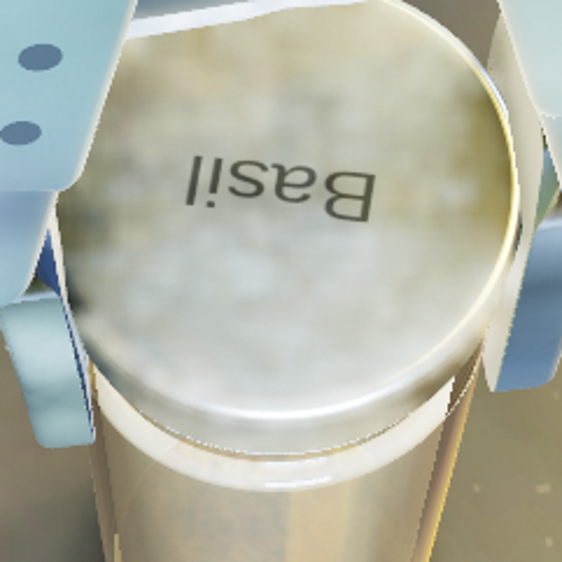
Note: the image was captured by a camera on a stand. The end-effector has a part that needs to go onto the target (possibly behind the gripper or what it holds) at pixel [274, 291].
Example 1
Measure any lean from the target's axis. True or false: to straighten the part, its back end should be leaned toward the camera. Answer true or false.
false
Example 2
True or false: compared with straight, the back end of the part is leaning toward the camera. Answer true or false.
true
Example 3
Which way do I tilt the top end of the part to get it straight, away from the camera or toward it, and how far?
Away from the camera, 10 degrees
